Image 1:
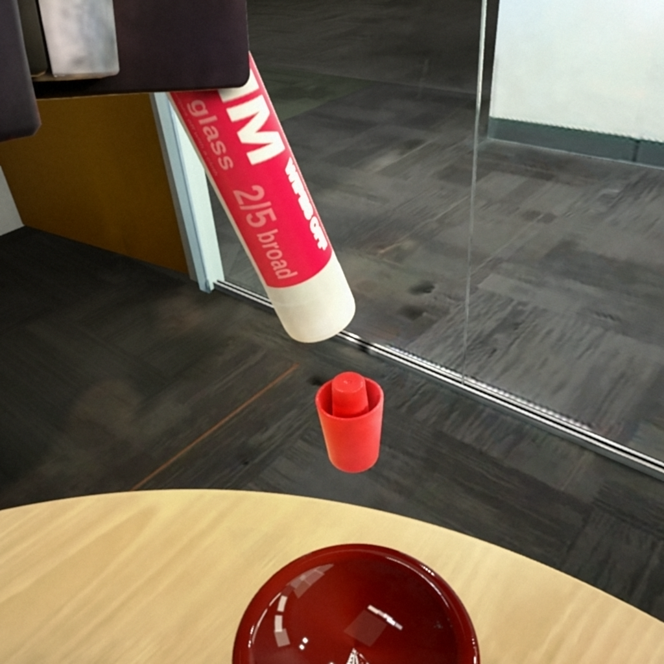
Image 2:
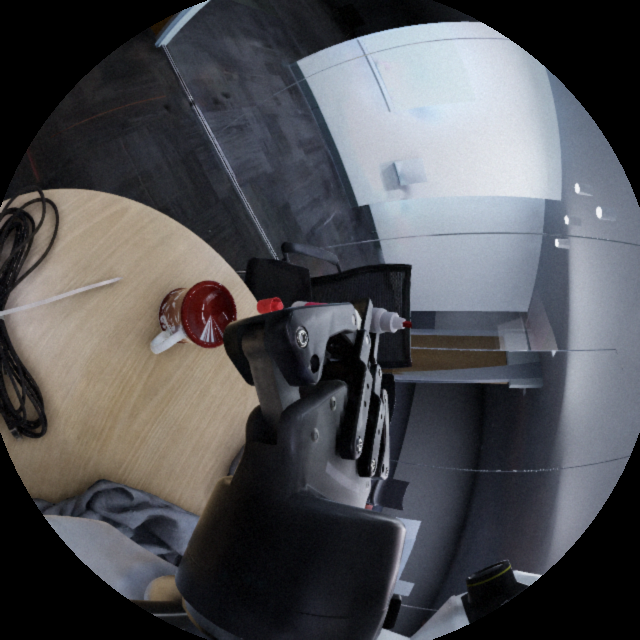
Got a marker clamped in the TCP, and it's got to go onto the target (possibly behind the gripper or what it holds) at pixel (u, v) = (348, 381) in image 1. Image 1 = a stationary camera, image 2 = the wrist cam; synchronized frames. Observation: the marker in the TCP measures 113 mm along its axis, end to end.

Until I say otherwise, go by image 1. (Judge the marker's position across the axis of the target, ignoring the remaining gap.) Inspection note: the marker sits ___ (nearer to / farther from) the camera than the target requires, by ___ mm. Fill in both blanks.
Nearer to, 5.8 mm

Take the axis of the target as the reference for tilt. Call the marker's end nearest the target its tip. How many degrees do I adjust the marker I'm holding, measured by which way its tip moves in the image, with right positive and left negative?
-15°

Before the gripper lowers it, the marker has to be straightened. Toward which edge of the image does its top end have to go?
Right

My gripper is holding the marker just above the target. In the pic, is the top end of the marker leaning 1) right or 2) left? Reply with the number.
2

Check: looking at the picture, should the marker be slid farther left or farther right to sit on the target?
Farther right

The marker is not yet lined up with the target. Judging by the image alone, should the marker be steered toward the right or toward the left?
Toward the right

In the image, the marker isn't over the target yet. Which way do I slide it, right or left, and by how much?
Right, 5.7 mm

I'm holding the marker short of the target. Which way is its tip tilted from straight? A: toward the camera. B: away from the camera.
B

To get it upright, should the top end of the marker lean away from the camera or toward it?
away

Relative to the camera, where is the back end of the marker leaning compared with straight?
Toward the camera
